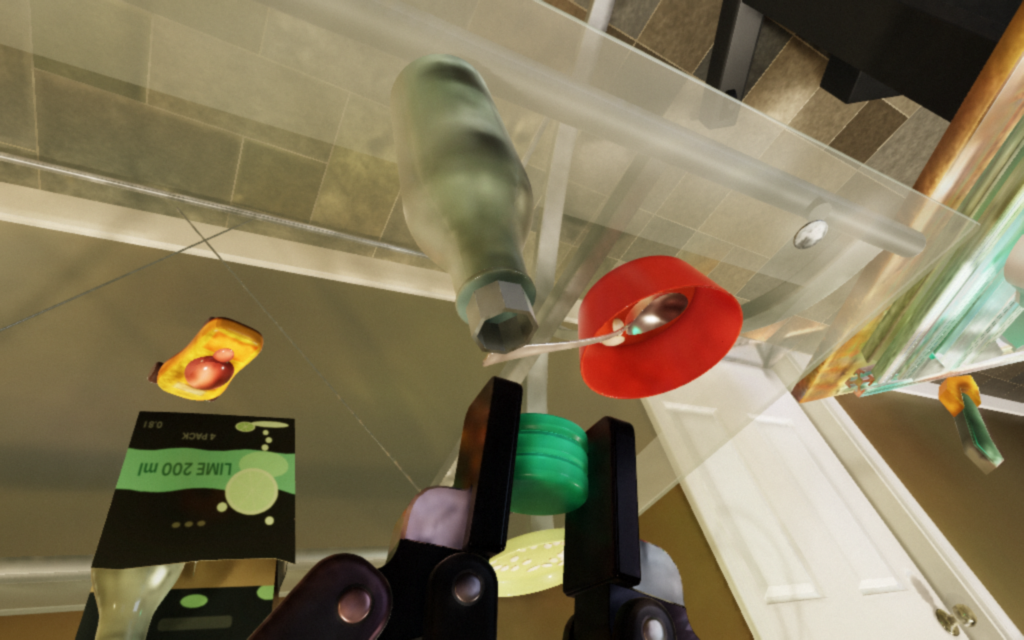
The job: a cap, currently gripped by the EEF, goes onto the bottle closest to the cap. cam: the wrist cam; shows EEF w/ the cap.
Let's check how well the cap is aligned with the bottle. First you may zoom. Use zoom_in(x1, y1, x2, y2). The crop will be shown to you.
zoom_in(310, 230, 640, 560)
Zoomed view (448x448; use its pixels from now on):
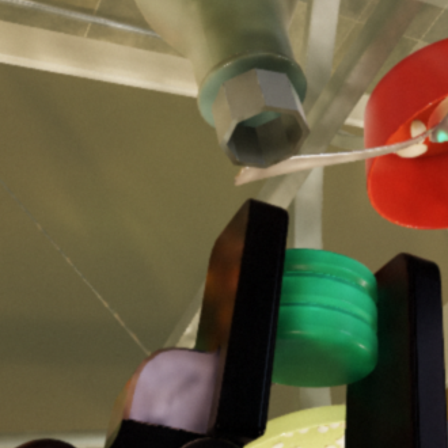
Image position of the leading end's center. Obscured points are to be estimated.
(307, 281)
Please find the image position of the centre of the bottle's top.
(265, 138)
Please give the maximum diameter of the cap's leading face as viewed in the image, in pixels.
138 px
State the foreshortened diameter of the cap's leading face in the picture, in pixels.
64 px
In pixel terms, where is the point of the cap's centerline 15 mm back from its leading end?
(303, 361)
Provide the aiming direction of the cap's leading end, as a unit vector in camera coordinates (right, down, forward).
[0.08, -0.77, 0.63]
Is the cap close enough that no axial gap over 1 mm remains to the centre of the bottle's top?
No
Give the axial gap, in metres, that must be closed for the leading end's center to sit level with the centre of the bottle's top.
0.0366 m
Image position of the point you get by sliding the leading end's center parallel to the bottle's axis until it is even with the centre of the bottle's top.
(266, 138)
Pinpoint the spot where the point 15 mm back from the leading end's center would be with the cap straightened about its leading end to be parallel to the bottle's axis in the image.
(329, 356)
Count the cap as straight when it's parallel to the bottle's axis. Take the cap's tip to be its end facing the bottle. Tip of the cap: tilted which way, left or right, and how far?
17° to the right
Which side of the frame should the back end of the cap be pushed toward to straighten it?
Right
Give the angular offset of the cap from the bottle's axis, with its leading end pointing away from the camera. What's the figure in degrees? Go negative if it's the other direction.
-2
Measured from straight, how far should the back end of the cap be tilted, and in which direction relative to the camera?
2°, toward the camera
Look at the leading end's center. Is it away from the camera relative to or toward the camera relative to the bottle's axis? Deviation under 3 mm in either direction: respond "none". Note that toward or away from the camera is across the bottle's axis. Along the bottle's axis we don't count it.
none
